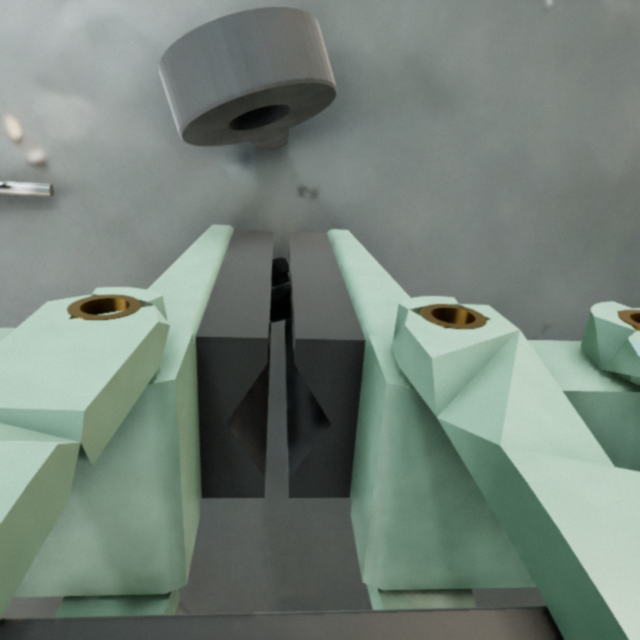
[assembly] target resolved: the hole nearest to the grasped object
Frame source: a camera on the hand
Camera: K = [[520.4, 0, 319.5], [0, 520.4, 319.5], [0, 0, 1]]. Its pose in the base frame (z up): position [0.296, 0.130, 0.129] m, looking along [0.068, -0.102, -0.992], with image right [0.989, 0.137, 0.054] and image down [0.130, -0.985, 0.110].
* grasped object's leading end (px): [272, 259]
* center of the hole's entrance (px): [259, 118]
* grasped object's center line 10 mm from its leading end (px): [288, 309]
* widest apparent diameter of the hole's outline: 66 px
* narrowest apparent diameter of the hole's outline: 18 px
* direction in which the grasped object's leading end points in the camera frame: [-0.30, -0.95, -0.09]
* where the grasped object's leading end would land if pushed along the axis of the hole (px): [232, 128]
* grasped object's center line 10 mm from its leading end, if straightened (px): [287, 309]

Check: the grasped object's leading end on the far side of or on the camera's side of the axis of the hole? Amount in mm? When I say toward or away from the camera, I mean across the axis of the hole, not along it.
1.7 mm to the far side

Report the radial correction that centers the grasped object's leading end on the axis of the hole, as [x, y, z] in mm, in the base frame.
[5.0, 2.3, 1.7]

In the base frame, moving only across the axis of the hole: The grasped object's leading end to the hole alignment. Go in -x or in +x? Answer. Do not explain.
+x

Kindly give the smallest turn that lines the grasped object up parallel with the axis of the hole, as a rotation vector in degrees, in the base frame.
[2, 1, -1]
